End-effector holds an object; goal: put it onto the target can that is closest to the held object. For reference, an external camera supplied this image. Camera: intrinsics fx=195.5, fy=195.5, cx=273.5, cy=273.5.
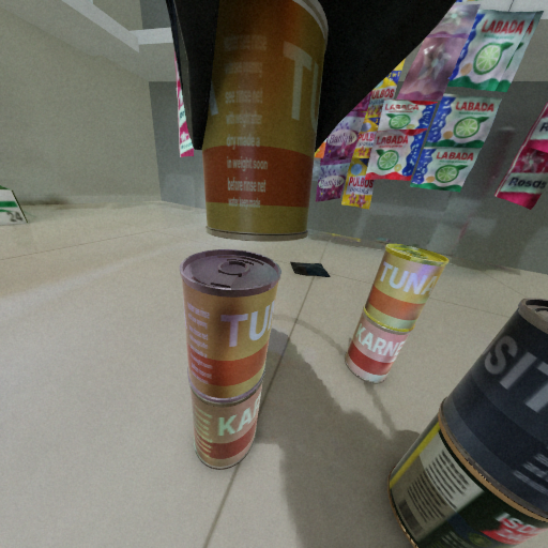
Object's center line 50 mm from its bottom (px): [260, 122]
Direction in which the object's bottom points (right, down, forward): [-0.05, 0.94, 0.34]
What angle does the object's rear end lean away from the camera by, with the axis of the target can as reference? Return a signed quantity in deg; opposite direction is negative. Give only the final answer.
6
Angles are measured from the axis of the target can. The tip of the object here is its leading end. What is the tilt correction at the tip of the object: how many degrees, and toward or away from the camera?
6° away from the camera
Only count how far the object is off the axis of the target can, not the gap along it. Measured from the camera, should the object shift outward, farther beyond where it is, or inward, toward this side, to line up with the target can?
Inward
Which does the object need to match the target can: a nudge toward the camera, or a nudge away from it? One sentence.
It needs a nudge toward the camera.
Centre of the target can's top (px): [233, 264]
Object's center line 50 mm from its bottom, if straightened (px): [268, 119]
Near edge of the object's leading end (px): [260, 241]
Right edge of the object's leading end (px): [305, 234]
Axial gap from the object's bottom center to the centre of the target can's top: 17.9 mm
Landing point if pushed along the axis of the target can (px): [255, 263]
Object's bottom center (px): [258, 232]
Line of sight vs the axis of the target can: 67°
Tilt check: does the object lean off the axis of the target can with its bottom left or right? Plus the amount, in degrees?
Right, 4°
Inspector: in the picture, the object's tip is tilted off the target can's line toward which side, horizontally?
Right
